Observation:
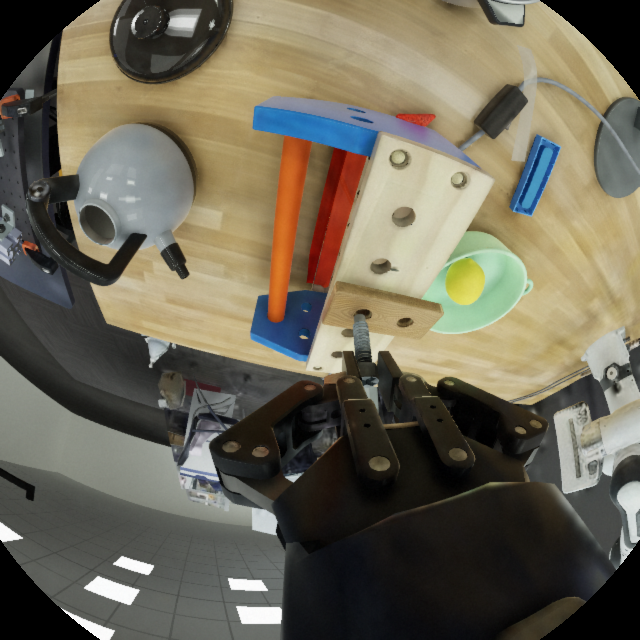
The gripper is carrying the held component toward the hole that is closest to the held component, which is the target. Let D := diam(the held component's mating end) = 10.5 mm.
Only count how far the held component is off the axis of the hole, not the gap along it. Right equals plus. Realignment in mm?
3 mm
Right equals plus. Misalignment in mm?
-3 mm
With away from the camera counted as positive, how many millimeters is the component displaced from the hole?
-2 mm
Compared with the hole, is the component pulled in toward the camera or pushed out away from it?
Pulled in
